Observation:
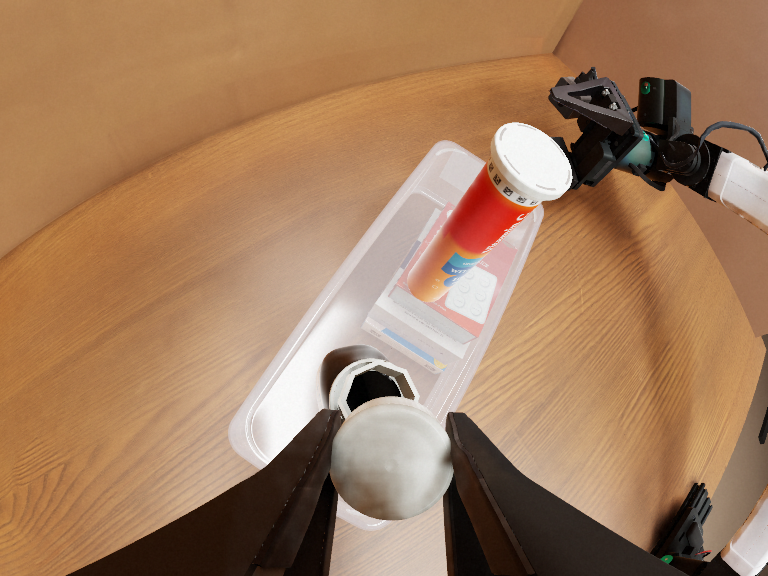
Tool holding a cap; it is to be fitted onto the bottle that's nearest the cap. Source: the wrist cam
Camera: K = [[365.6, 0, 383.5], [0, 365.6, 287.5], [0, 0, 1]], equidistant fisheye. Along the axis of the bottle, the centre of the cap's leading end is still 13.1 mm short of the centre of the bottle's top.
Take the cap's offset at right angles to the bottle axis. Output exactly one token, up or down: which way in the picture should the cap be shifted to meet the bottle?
up
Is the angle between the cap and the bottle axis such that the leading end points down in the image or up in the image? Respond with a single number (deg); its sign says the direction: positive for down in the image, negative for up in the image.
-8
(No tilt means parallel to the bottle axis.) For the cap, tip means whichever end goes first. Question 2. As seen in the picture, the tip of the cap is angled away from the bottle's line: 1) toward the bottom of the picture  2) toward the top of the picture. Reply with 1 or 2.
2
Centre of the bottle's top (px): [381, 399]
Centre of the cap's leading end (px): [391, 450]
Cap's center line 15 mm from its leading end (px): [391, 465]
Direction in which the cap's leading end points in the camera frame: [0.02, 0.21, 0.98]
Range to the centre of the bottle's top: 11.3 cm
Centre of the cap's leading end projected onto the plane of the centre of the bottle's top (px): [381, 446]
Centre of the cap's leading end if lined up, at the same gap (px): [390, 396]
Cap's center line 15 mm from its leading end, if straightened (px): [406, 456]
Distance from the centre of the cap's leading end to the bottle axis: 14.8 mm
